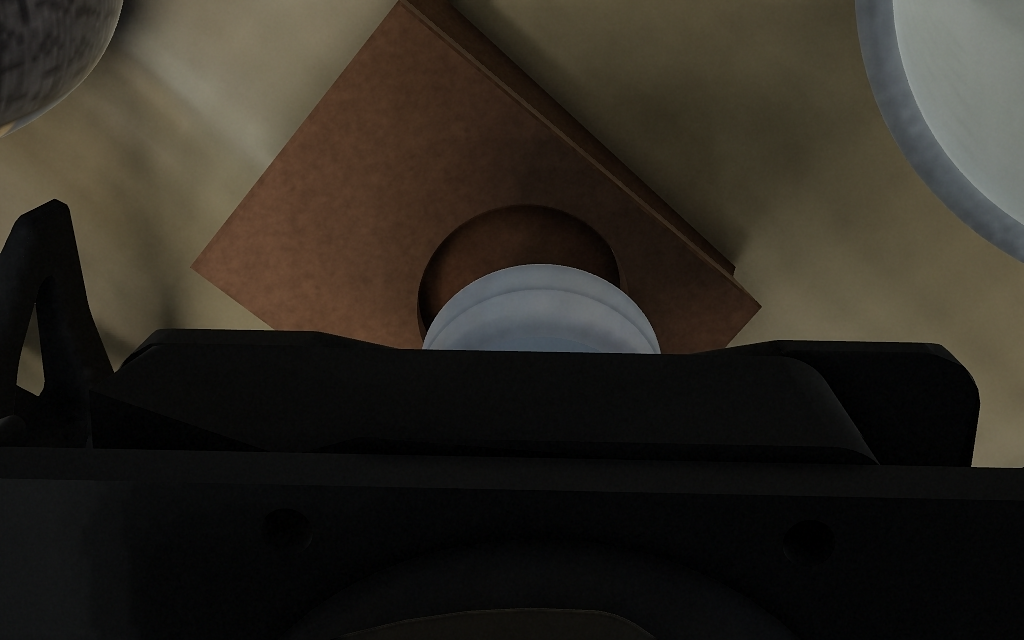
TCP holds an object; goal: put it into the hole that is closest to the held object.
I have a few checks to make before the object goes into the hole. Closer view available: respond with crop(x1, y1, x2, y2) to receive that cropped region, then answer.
crop(290, 150, 780, 640)
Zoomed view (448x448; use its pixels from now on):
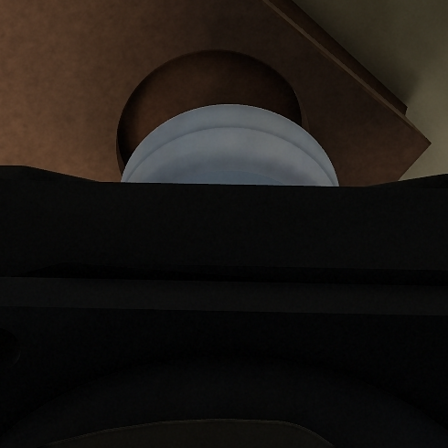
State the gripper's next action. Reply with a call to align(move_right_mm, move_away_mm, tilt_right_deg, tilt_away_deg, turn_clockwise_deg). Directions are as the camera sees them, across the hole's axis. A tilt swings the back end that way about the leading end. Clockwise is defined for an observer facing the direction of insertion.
align(-0.3, -0.3, 7, -9, 0)
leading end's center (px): [229, 203]
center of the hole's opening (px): [213, 145]
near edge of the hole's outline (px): [190, 52]
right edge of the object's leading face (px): [338, 183]
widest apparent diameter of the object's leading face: 221 px
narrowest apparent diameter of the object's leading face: 192 px
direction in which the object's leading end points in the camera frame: [0.02, -0.45, 0.89]
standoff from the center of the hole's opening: 38.2 mm
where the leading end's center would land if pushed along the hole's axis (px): [215, 146]
